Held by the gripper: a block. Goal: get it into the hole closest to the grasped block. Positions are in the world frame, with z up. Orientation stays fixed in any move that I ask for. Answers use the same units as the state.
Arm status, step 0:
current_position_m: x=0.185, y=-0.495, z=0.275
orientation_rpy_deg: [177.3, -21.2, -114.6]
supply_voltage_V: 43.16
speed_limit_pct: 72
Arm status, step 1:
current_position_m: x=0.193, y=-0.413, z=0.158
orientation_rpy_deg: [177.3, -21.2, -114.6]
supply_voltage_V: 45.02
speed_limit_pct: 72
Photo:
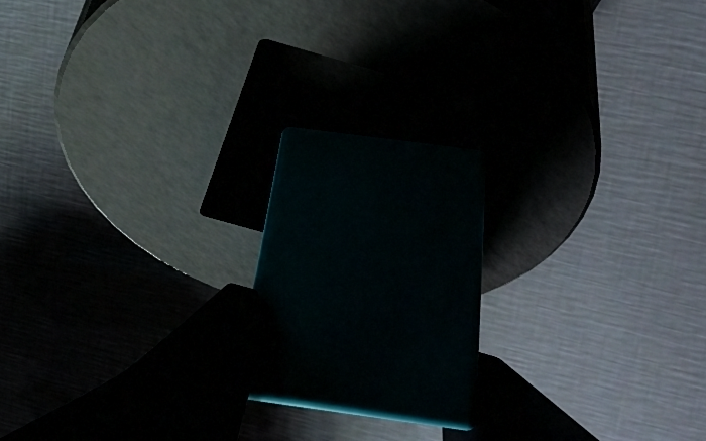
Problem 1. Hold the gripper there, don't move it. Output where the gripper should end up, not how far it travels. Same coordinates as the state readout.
x=0.193, y=-0.413, z=0.158
